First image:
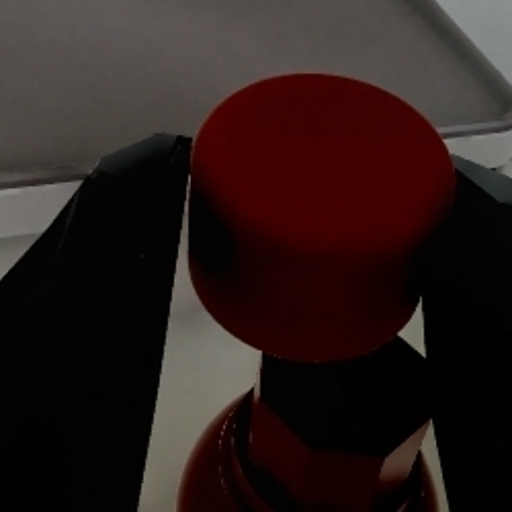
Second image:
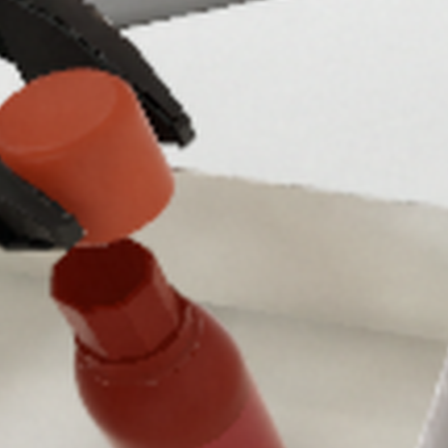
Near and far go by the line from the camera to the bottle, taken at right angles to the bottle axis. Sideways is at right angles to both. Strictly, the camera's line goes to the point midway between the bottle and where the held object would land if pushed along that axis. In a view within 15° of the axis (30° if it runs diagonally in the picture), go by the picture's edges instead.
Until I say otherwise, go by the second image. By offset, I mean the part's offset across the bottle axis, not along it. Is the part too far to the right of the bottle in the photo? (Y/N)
Y
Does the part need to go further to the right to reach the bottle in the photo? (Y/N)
N
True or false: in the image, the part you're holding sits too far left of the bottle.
False
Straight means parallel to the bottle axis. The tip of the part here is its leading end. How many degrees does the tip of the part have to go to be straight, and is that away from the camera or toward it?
6°, away from the camera
